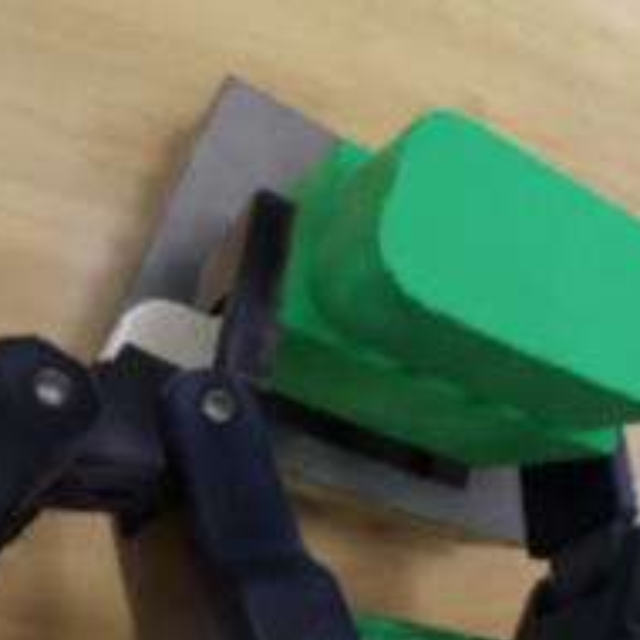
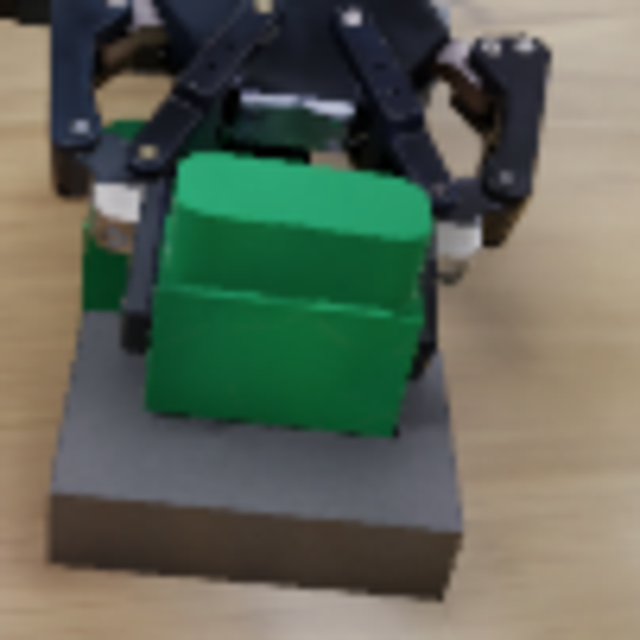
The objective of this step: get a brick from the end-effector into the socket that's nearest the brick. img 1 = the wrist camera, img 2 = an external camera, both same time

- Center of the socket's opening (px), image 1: x=354, y=367
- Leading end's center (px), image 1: x=374, y=349
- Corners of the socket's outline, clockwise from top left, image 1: x=237, y=224, x=497, y=350, x=464, y=491, x=174, y=378
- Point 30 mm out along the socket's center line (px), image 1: x=439, y=341
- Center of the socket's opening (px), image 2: x=273, y=385
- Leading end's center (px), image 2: x=269, y=384
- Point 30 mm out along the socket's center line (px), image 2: x=289, y=292
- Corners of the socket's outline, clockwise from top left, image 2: x=155, y=334, x=392, y=359, x=399, y=440, x=144, y=413
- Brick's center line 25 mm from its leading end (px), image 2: x=283, y=307
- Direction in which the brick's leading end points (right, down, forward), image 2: [-0.17, 0.68, 0.71]
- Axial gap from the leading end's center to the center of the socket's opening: 3 mm
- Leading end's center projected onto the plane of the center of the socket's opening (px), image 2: x=267, y=394
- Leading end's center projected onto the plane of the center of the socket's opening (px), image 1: x=366, y=352
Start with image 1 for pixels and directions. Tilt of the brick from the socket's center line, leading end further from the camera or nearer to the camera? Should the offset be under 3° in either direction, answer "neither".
neither
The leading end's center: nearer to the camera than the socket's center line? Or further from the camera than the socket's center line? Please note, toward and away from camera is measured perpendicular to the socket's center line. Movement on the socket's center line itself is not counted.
Further
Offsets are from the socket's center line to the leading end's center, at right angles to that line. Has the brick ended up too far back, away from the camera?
Yes
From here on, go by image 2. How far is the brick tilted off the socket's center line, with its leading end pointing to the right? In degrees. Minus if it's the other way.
-1
